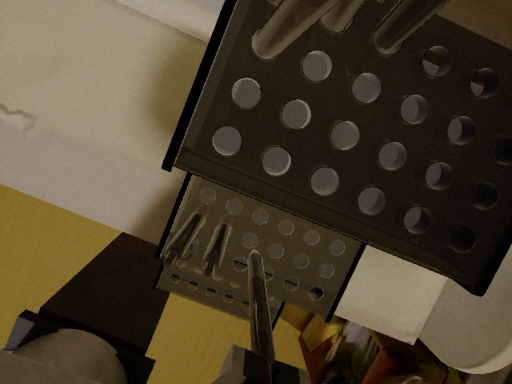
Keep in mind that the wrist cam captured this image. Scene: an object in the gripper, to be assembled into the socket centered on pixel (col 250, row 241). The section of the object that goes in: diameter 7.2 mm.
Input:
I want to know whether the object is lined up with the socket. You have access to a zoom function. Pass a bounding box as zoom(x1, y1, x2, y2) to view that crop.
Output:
zoom(210, 190, 310, 290)
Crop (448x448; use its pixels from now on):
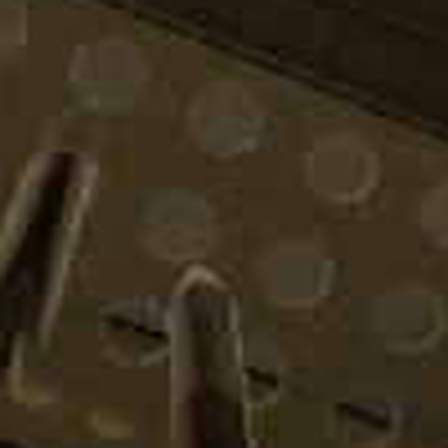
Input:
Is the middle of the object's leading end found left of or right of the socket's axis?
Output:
Right
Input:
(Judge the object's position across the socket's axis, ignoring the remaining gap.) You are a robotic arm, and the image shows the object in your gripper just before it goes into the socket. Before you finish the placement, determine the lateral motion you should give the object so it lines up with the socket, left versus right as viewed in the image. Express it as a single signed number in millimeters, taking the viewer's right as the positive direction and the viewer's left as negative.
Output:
-2 mm
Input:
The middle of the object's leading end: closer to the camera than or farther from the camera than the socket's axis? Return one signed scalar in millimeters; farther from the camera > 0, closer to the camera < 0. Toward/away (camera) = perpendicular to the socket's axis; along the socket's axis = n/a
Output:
8
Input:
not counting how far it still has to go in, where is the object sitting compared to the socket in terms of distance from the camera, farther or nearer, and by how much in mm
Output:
farther, 8 mm
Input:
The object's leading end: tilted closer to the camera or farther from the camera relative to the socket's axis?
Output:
Closer
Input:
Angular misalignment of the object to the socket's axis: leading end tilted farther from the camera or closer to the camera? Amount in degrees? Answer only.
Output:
4° closer
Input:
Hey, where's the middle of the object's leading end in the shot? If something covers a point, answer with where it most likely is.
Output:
(198, 275)
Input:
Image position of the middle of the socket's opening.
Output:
(180, 228)
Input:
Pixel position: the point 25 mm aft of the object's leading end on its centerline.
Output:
(203, 337)
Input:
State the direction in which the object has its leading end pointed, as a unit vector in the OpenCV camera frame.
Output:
[-0.04, -0.22, 0.97]
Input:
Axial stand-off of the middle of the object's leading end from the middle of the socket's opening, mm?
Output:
Hard to tell from this far: about 0 to 24 mm. A closer look would settle it.
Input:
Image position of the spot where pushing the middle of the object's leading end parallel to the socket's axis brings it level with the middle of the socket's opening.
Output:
(198, 274)
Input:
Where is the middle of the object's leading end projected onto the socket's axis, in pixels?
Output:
(180, 230)
